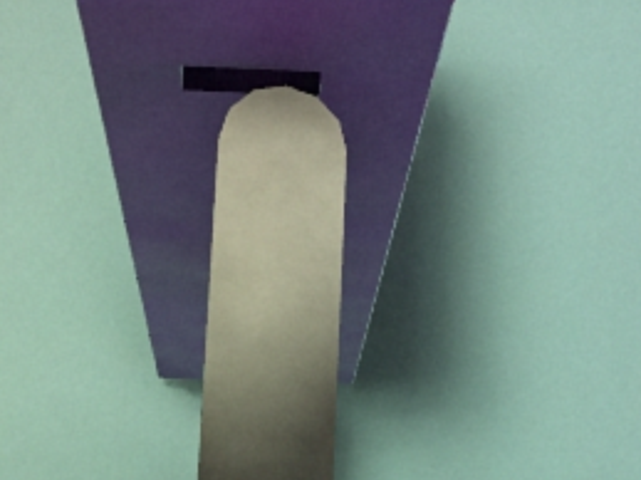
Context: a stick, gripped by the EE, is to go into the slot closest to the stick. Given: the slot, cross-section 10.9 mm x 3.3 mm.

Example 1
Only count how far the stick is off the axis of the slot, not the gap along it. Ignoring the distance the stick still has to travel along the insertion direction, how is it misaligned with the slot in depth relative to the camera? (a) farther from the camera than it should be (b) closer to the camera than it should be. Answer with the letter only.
b

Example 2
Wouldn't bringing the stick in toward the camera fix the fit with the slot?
No

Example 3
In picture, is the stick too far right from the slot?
Yes

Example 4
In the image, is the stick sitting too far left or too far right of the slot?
Right

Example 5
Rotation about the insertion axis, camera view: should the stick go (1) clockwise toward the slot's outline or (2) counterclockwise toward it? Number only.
2

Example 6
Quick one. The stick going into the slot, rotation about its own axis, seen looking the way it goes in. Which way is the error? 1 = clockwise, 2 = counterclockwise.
1
